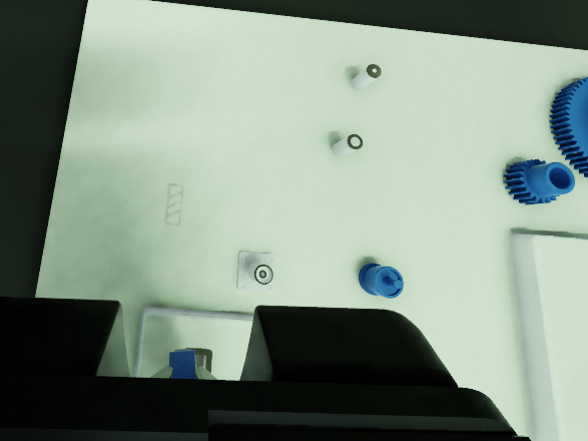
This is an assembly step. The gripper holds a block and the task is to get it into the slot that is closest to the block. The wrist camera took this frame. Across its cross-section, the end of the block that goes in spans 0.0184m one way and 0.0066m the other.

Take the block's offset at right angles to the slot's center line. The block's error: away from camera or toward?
Toward the camera.
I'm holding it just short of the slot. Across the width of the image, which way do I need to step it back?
To the right.
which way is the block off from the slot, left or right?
left
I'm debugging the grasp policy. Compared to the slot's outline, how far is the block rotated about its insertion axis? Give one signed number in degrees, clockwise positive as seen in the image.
-8.7°
